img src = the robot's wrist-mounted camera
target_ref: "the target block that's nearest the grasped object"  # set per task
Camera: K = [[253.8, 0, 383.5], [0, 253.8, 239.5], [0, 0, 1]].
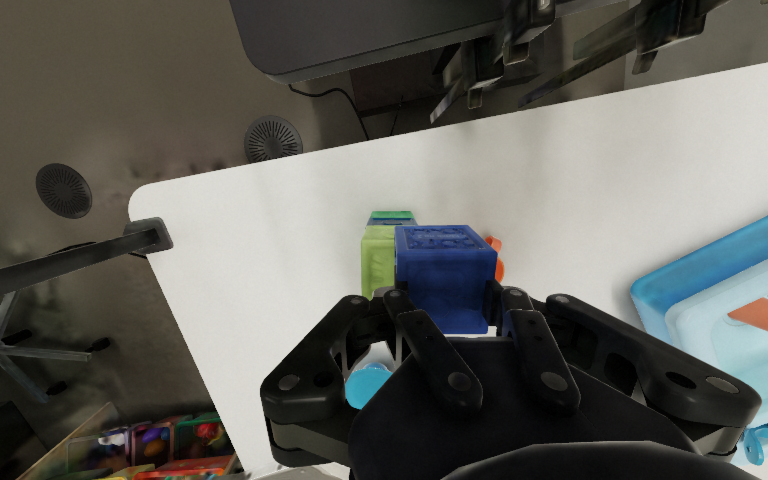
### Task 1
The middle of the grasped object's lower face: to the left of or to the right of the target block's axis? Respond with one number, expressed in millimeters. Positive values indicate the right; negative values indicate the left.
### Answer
29

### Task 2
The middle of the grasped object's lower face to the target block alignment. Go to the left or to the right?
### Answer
left

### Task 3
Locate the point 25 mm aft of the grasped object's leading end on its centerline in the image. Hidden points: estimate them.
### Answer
(435, 273)

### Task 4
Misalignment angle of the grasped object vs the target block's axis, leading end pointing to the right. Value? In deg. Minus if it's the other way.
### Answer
1

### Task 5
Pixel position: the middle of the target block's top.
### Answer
(395, 273)

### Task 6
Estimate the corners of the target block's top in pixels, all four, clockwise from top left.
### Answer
(360, 240), (431, 240), (428, 303), (361, 303)

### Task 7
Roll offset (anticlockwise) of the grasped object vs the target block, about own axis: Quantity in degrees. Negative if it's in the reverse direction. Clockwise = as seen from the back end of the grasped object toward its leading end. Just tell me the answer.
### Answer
1

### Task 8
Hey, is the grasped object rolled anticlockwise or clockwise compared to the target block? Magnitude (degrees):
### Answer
1° anticlockwise

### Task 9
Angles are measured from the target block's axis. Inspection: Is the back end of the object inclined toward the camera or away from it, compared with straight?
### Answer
The back end is inclined 4° away from the camera.

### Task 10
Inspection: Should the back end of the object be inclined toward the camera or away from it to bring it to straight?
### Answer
The back end should be inclined 4° toward the camera.

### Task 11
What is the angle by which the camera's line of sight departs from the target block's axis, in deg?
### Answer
23

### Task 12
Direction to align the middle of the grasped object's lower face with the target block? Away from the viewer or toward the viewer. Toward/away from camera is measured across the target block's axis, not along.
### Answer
away

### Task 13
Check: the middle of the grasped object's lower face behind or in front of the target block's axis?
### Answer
in front

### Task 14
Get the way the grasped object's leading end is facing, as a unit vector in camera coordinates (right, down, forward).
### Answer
[0.02, -0.33, 0.94]

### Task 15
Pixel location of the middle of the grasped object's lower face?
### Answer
(430, 258)

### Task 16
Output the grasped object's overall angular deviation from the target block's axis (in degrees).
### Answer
4
